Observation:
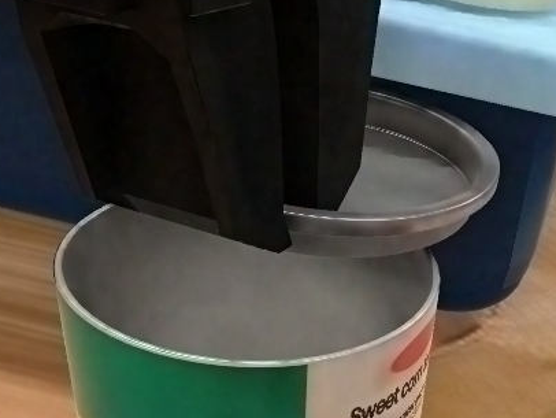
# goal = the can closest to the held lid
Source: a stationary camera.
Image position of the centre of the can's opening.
[258, 256]
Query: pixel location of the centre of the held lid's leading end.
[326, 183]
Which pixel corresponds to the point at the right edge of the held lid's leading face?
[471, 196]
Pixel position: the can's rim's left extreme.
[65, 245]
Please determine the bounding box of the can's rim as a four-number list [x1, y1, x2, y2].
[61, 181, 432, 359]
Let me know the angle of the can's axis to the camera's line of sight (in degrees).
61
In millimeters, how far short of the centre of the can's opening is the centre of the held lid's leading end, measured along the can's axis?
4.6 mm
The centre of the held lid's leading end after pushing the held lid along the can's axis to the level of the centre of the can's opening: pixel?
[324, 206]
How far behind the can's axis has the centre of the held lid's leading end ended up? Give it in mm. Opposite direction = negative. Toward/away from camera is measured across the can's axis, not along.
20.5
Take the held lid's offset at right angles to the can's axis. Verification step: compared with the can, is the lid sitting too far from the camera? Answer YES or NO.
YES
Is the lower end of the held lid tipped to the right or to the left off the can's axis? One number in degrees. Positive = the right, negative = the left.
0
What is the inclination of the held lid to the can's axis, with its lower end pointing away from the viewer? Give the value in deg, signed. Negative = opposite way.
1
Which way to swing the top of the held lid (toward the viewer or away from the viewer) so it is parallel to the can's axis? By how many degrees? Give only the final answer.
1° away
